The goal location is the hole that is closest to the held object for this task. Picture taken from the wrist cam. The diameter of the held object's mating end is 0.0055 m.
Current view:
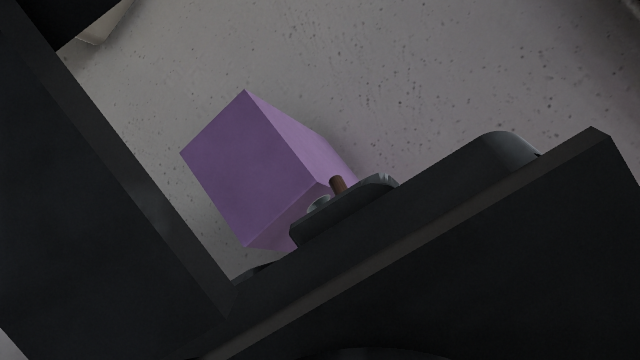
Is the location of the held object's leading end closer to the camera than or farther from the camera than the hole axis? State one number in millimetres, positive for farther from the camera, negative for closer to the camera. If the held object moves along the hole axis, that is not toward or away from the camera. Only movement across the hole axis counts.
-16

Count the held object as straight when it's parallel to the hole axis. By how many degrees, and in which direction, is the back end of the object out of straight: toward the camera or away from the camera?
9°, toward the camera

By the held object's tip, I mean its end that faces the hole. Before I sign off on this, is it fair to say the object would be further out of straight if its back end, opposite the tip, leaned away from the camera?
No

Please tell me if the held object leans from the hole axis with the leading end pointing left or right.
right

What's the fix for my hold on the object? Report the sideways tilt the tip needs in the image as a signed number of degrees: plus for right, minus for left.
-10°

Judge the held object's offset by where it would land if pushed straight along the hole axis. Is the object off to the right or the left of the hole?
It's off to the right.

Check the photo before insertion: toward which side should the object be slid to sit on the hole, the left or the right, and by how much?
The left, 10 mm

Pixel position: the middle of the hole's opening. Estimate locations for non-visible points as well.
x=318, y=204

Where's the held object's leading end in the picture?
x=334, y=178

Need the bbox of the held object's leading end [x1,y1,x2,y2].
[327, 173, 341, 182]

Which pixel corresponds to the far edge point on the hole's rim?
x=321, y=207

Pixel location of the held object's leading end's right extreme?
x=340, y=174

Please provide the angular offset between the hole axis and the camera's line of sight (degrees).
70

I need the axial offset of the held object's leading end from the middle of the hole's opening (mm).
2

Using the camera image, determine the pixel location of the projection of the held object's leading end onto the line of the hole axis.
x=322, y=208

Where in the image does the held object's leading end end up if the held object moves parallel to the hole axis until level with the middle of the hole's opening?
x=330, y=173
